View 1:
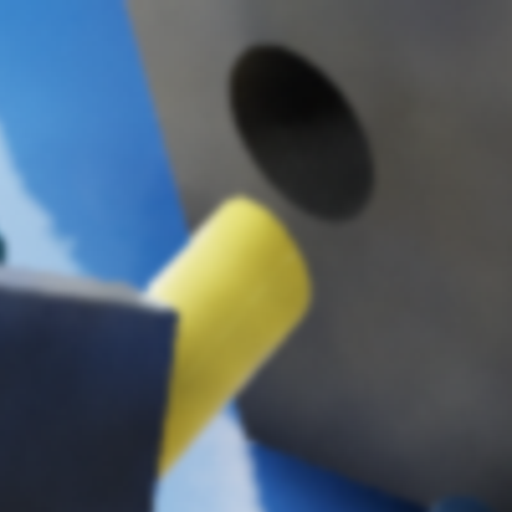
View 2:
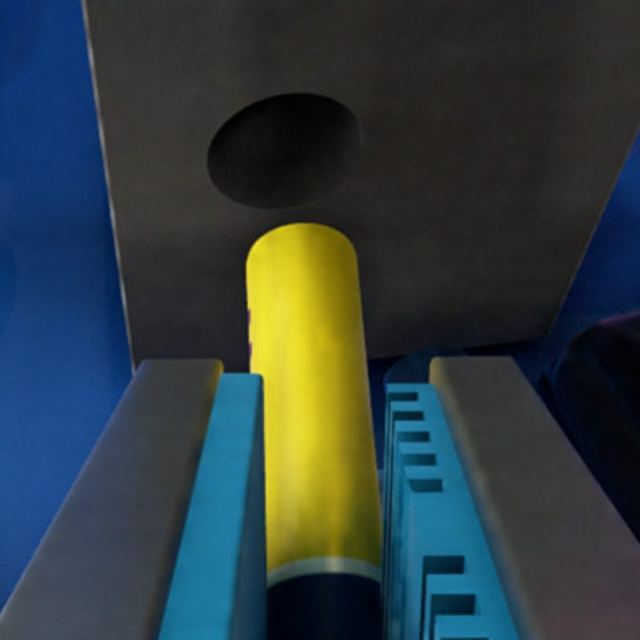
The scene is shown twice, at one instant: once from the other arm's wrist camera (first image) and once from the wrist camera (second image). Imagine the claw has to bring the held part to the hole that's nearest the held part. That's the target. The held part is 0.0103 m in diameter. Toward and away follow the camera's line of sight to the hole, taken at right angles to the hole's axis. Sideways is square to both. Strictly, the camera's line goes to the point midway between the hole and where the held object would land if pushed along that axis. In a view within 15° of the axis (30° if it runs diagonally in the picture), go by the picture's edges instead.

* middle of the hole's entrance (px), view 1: (301, 136)
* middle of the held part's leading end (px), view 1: (267, 257)
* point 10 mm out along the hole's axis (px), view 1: (249, 221)
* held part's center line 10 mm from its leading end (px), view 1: (202, 331)
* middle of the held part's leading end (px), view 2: (301, 258)
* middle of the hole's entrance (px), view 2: (285, 154)
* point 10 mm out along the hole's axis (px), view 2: (303, 239)
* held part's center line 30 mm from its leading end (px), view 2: (320, 543)
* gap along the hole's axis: 8.9 mm
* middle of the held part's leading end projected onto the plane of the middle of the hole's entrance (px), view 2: (285, 184)
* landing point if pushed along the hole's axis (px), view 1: (313, 183)
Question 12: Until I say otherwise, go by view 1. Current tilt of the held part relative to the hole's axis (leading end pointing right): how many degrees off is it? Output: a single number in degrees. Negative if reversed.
7
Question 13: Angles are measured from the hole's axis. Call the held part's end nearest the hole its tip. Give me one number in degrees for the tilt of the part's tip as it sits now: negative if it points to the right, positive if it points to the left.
-7°
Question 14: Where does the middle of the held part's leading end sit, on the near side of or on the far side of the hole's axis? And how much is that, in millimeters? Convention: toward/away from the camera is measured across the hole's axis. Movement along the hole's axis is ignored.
far side, 3.1 mm
